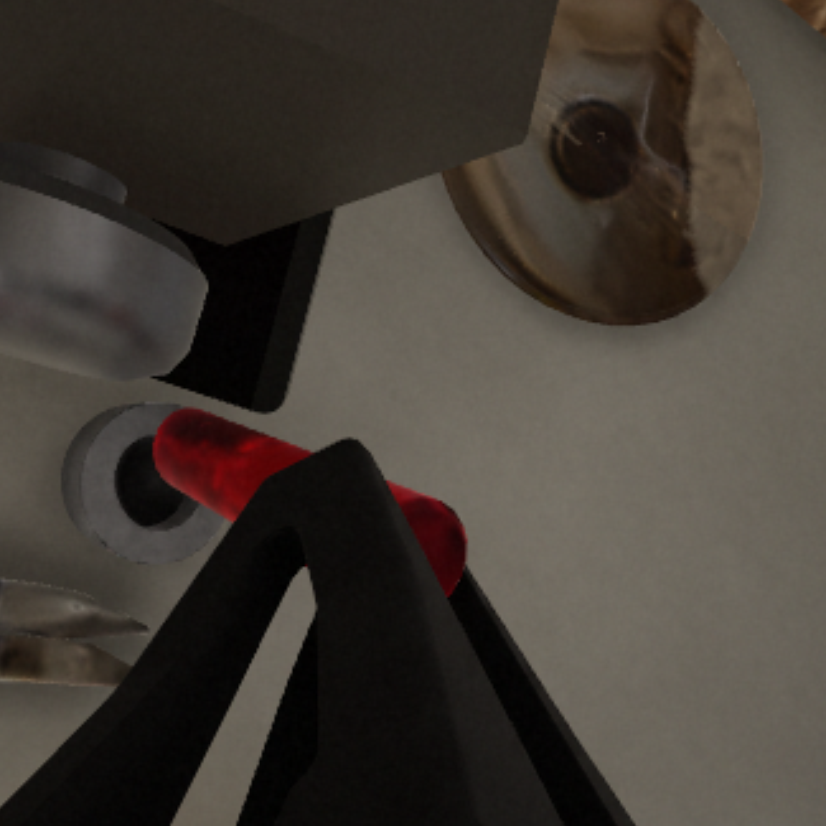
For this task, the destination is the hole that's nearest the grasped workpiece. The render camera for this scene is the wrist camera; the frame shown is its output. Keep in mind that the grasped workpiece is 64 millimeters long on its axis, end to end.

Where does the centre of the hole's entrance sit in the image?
(158,482)

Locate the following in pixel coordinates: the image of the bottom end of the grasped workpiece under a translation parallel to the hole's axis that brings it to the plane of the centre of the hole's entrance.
(130,446)

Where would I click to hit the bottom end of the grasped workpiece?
(188,448)

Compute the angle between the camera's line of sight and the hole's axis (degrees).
15 degrees

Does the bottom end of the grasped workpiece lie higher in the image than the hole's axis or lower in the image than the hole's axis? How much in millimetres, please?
higher, 6.8 mm

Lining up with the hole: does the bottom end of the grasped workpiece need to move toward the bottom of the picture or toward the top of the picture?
down

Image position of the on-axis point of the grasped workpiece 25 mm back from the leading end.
(255,478)

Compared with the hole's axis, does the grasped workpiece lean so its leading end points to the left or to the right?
left

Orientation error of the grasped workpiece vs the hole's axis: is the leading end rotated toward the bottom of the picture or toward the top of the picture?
up

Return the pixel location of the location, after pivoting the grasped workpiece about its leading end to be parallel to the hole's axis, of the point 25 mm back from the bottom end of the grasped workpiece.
(237,450)

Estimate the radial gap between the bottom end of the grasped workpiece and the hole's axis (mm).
8.9 mm
